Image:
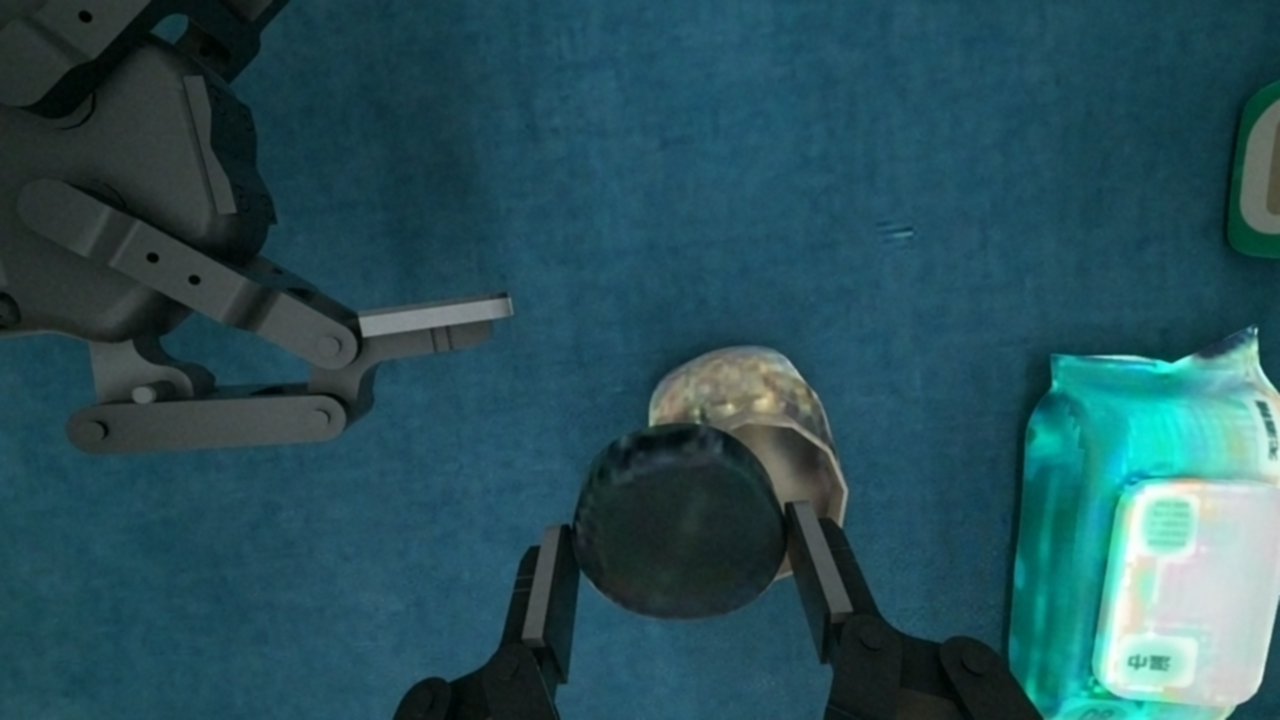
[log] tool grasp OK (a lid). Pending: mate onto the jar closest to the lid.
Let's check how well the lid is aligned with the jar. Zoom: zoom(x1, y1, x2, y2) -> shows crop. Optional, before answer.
zoom(340, 180, 880, 720)
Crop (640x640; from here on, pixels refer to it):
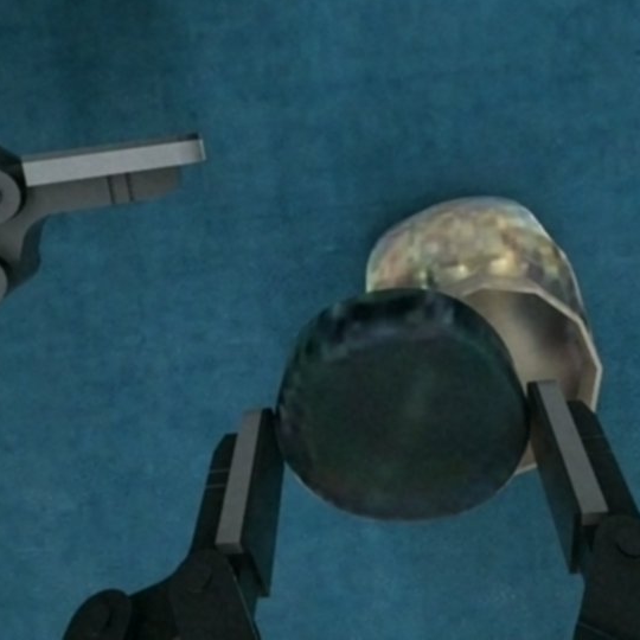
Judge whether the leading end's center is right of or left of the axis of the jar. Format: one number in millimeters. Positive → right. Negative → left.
-27.2
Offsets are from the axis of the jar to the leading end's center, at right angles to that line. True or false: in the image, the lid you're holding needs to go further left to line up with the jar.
False
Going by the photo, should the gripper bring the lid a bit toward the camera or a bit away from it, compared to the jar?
A bit away from the camera, 10.8 mm.
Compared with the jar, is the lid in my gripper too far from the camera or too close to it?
It's too close to the camera.
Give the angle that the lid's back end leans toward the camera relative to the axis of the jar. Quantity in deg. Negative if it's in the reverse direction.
-15.6
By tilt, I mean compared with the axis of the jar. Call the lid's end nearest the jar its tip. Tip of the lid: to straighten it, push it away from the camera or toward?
Away
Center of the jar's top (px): [496, 382]
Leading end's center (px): [400, 393]
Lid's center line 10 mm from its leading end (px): [403, 420]
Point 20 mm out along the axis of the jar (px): [511, 416]
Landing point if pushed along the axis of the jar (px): [399, 369]
